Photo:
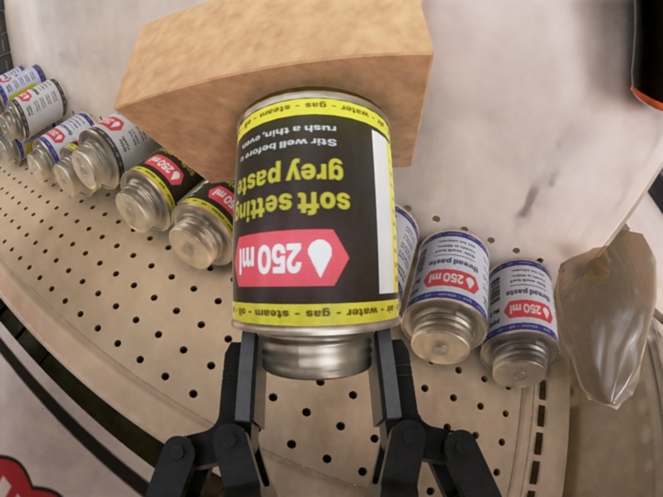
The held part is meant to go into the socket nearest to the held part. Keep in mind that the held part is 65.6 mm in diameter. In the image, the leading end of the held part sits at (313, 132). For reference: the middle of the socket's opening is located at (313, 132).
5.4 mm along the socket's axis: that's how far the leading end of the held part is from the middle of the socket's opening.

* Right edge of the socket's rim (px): (387, 133)
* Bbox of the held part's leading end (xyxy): [237, 90, 390, 160]
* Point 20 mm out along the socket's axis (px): (313, 171)
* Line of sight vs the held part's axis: 63.1 degrees
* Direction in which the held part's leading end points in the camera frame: [-0.02, -0.99, 0.12]
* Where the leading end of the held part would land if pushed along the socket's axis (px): (313, 122)
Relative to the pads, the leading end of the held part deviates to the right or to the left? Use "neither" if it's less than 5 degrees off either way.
neither
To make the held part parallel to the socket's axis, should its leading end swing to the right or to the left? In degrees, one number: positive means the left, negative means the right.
-0.1
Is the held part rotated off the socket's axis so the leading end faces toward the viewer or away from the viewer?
Toward
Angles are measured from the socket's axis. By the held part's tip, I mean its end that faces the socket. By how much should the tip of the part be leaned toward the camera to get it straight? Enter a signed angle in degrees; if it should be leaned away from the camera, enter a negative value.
-3.4°
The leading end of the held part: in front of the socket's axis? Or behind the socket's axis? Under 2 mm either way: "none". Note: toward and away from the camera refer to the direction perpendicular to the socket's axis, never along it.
In front
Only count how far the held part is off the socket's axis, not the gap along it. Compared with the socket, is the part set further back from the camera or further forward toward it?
Further forward
